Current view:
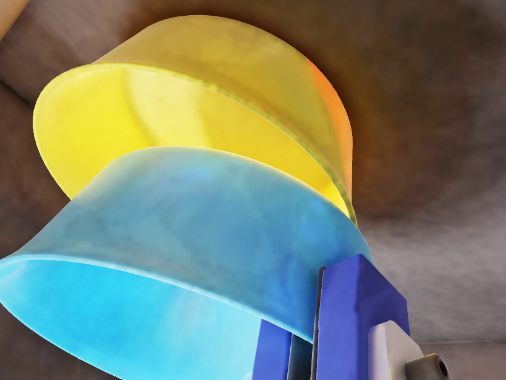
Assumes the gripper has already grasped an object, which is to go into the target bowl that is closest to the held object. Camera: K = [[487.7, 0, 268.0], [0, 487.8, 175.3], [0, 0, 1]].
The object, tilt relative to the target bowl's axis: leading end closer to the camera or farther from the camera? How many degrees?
Closer, 1 deg
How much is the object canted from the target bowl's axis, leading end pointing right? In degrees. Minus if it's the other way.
-2
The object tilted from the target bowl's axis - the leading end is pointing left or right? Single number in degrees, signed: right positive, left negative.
-2
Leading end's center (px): (233, 235)
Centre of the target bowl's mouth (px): (189, 202)
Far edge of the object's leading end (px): (206, 280)
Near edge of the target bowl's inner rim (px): (230, 96)
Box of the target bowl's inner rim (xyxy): [38, 68, 350, 289]
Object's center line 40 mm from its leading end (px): (191, 347)
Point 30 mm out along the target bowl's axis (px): (150, 276)
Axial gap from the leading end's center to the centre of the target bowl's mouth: 4.5 mm
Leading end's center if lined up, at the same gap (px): (184, 213)
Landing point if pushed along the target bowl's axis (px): (238, 224)
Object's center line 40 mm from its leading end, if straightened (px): (186, 344)
